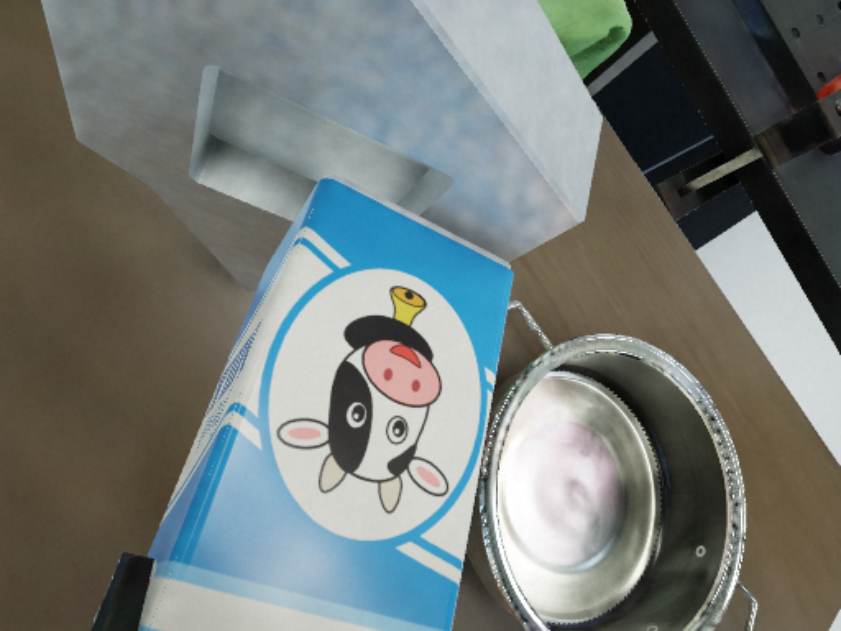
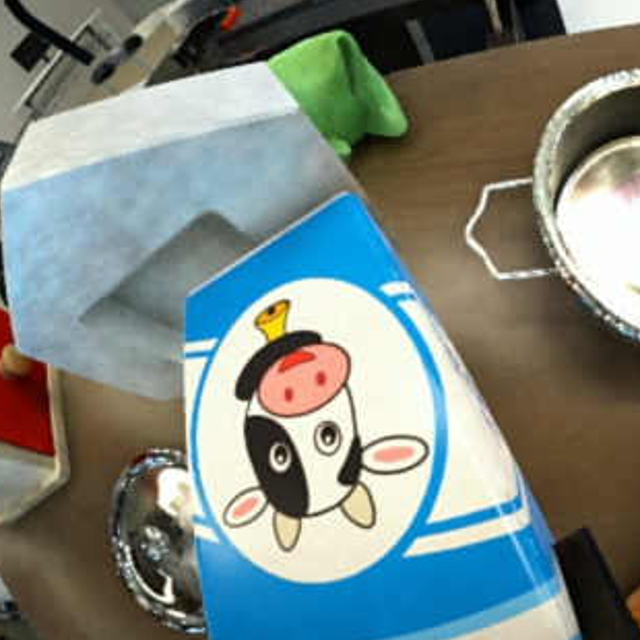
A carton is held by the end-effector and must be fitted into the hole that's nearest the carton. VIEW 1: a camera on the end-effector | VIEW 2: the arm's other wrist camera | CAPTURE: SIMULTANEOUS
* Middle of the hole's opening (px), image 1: (308, 179)
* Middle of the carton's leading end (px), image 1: (384, 261)
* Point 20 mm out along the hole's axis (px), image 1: (272, 280)
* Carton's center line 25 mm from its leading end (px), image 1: (350, 371)
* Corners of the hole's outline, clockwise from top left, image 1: (202, 58), (458, 179), (376, 255), (188, 178)
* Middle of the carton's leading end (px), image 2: (312, 293)
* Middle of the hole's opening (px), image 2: (203, 309)
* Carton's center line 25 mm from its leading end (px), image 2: (344, 395)
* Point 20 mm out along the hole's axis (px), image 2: (224, 393)
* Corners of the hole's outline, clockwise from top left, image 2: (73, 321), (209, 205), (324, 292), (202, 370)
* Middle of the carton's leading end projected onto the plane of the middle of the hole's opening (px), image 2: (305, 278)
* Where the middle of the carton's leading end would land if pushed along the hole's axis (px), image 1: (389, 242)
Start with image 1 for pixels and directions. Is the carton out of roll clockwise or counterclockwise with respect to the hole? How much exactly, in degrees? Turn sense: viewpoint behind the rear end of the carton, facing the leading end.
Clockwise, 1 degree
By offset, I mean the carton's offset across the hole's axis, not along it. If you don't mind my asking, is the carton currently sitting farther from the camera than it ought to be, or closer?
farther
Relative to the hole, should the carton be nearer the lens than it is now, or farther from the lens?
Nearer
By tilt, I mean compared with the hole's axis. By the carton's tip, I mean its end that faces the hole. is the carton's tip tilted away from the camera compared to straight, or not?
yes
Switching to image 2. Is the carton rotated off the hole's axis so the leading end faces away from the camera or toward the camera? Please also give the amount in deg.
Away, 7 degrees
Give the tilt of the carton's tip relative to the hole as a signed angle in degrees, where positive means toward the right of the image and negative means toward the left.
+7°
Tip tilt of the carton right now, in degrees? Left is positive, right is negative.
-7°
